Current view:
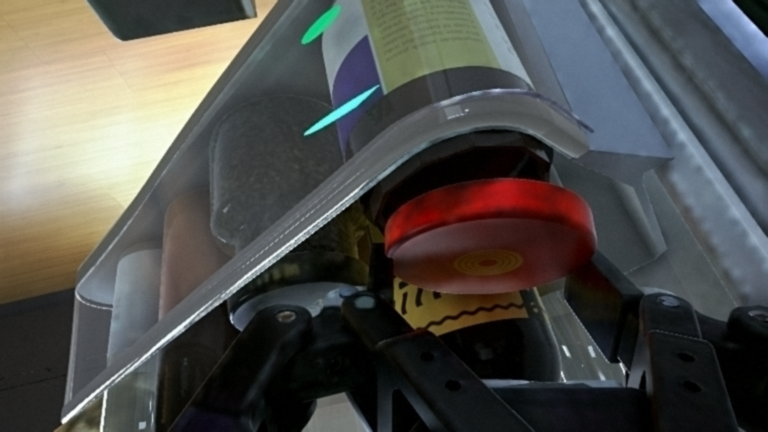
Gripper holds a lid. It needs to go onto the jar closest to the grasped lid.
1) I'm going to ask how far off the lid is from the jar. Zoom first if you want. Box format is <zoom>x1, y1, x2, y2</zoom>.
<zoom>340, 70, 660, 390</zoom>
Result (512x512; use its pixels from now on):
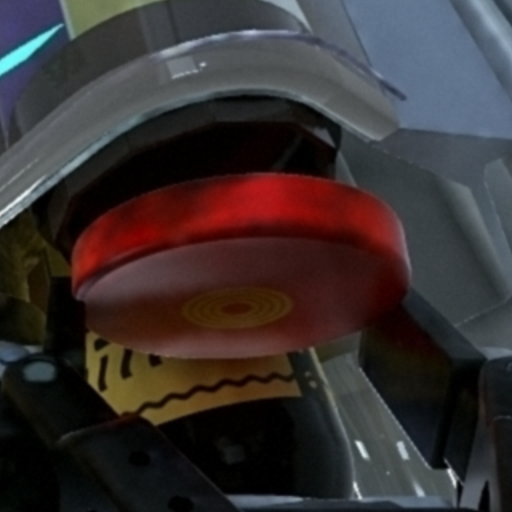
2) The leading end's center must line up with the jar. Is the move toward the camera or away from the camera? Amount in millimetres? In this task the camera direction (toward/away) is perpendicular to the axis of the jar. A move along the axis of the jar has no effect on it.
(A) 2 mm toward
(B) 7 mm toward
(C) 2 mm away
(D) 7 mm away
B
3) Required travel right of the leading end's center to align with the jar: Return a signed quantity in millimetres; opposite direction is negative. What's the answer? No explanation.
-4
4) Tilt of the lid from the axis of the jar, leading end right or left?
right
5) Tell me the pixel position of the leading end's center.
(231, 257)
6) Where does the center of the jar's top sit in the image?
(197, 216)
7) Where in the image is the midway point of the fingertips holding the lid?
(216, 309)
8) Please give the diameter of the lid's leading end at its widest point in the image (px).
331 px
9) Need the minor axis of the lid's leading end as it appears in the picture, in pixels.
142 px
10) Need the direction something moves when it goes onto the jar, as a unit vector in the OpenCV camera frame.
[-0.21, -0.84, 0.50]
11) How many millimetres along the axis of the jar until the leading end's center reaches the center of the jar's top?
8 mm
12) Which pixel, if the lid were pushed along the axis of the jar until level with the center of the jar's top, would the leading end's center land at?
(219, 226)
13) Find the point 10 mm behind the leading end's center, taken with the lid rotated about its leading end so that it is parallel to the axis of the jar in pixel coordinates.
(247, 302)
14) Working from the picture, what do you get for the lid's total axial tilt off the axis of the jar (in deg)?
13°
